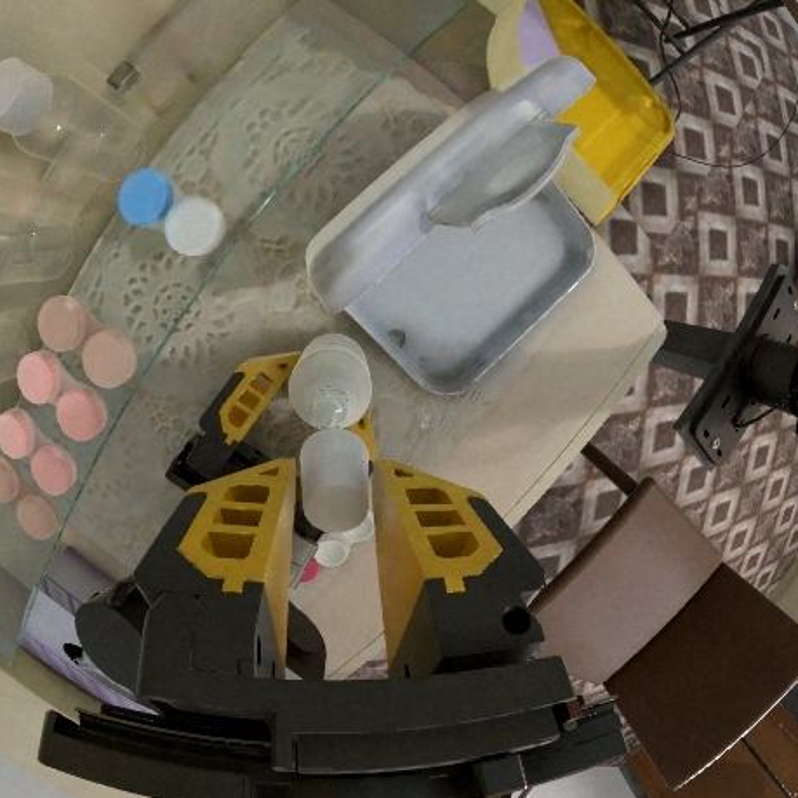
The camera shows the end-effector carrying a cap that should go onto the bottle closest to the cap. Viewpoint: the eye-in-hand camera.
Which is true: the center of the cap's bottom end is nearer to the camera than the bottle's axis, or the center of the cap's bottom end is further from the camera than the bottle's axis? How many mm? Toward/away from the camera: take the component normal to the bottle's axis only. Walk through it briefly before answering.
Leading end at (334, 457), bottle at (326, 420)
Gap along the axis ≈ 26.8 mm
Pushed straight on, it lands at (334, 431)
Its miss has a component of 10.1 px further from the camera
Scale that way ≈ 2.26 px/mm
Offset = 10.1 / 2.26 = 4.5 mm
Final answer: Further, 4.5 mm

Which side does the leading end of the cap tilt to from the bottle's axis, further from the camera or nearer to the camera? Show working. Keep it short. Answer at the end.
Leading end at (334, 457)
30 mm back along its center line: (336, 510)
If it were straight, that would be at (333, 497)
The difference has a component of 13.6 px further from the camera
At about 2.85 px/mm, that's 13.6 / 2.85 = 4.8 mm
Its tail end leans asin(4.8 / 30) = 9° that way, so its leading end points nearer to the camera
Final answer: Nearer

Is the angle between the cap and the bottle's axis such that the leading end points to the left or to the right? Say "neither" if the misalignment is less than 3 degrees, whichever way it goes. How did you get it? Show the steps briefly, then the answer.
Leading end at (334, 457)
30 mm back along its center line: (336, 510)
If it were straight, that would be at (333, 497)
The difference has a component of 2.6 px to the right
At about 3.33 px/mm, that's 2.6 / 3.33 = 0.8 mm
Its tail end leans asin(0.8 / 30) = 2° that way, so its leading end points to the left
Final answer: neither

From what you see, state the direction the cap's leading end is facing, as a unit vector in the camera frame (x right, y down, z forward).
[-0.15, -0.35, 0.92]

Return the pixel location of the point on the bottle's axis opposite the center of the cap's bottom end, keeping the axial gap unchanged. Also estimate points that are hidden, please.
(324, 445)
